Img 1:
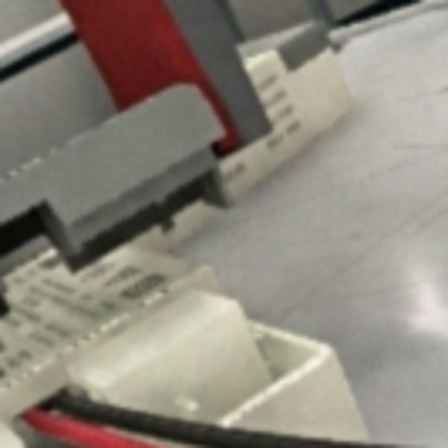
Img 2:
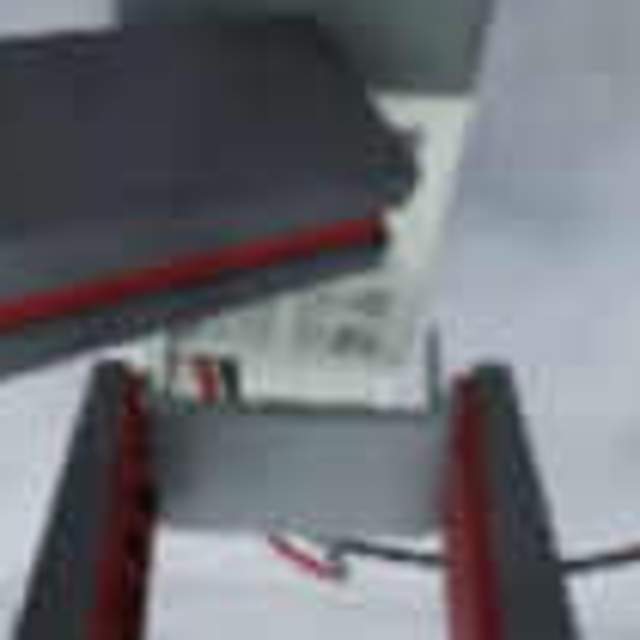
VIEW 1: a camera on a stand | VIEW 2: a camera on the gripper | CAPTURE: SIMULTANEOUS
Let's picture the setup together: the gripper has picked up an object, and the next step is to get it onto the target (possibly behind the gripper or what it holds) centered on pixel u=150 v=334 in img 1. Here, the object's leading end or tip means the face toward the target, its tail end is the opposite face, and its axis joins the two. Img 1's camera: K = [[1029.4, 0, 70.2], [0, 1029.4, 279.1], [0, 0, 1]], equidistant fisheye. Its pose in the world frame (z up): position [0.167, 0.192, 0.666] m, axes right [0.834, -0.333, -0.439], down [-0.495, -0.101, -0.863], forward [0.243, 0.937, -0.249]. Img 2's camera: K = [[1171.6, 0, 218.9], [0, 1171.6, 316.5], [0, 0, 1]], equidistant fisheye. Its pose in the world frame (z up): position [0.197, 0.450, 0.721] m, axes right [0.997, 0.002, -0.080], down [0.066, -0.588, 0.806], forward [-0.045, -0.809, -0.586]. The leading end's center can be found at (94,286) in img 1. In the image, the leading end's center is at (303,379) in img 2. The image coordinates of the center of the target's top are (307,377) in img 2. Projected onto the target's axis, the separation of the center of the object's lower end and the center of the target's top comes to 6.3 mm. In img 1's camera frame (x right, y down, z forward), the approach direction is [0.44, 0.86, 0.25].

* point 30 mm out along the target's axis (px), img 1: (40,112)
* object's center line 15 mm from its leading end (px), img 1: (37,184)
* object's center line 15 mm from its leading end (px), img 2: (299,462)
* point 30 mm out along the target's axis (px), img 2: (298,562)
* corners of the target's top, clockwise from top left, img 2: (241,348), (381,359), (369,405), (238,395)
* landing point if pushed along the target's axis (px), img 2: (304,342)
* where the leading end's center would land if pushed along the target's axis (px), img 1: (115,328)
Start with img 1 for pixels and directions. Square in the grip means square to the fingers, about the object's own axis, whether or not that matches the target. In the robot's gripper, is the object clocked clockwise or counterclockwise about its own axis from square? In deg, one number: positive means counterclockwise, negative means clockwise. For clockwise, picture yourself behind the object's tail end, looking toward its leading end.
0
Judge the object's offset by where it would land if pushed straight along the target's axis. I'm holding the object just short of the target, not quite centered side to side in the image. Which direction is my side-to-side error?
Leftward.
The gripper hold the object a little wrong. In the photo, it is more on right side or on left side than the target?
Left side
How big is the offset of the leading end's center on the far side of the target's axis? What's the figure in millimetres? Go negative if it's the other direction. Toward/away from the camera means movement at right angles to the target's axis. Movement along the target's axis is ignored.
8.4
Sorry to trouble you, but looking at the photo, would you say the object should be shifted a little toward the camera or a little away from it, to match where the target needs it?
toward
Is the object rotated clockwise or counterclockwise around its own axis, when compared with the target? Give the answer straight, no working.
counterclockwise
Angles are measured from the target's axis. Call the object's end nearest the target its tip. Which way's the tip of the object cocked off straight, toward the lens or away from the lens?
Toward
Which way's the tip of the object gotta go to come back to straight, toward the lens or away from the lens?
Away
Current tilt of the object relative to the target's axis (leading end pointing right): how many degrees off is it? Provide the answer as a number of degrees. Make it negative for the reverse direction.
3
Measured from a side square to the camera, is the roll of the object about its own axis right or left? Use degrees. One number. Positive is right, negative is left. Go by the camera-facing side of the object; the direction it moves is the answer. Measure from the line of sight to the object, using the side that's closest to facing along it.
18
